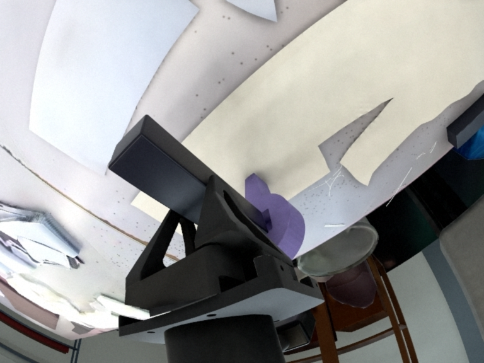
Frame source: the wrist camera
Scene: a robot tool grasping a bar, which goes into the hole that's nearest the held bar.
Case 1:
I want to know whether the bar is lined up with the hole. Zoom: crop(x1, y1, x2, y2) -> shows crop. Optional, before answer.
crop(130, 140, 300, 310)
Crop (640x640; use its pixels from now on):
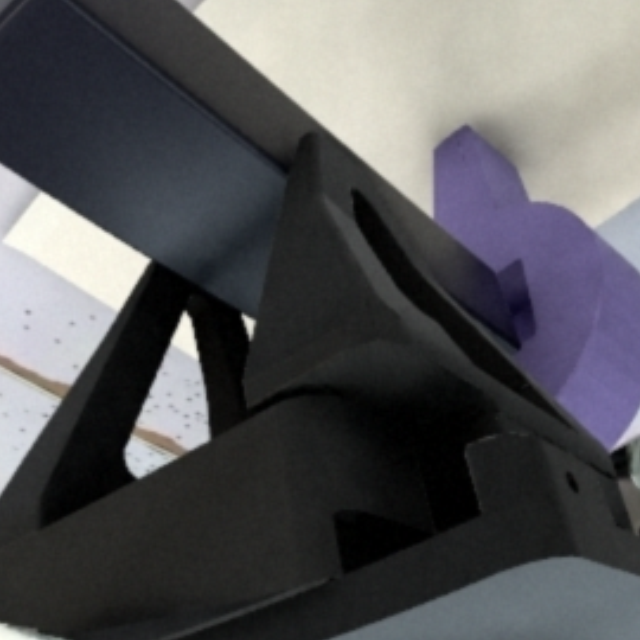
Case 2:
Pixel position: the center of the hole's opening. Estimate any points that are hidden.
(477, 326)
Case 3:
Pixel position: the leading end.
(456, 341)
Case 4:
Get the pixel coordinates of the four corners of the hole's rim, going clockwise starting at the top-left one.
(425, 320), (521, 256), (537, 333), (433, 397)
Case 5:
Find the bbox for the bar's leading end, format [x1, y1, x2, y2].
[394, 270, 525, 411]
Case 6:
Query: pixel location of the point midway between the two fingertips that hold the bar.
(257, 199)
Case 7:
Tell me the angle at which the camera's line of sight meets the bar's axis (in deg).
40
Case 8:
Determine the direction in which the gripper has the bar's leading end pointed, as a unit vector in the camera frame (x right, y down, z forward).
[0.56, 0.51, 0.65]
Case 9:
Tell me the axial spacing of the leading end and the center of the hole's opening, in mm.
6.5
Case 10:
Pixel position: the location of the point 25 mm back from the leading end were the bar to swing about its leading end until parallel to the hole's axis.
(389, 297)
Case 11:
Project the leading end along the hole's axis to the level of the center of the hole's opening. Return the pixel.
(472, 351)
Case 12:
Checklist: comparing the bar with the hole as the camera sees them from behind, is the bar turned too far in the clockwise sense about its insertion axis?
No
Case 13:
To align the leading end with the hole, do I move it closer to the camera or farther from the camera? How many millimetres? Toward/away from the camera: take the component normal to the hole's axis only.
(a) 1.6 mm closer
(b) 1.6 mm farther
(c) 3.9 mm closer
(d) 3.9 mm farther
d
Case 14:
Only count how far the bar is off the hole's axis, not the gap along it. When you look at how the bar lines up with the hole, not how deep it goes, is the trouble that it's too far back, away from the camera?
No
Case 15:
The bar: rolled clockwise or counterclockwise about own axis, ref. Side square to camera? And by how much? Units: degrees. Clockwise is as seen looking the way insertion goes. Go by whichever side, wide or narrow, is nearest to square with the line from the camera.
32 degrees clockwise
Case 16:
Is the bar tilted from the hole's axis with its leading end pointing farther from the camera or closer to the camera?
farther
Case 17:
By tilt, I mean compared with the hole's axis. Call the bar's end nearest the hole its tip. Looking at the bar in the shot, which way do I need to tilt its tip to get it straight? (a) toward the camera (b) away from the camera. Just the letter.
a
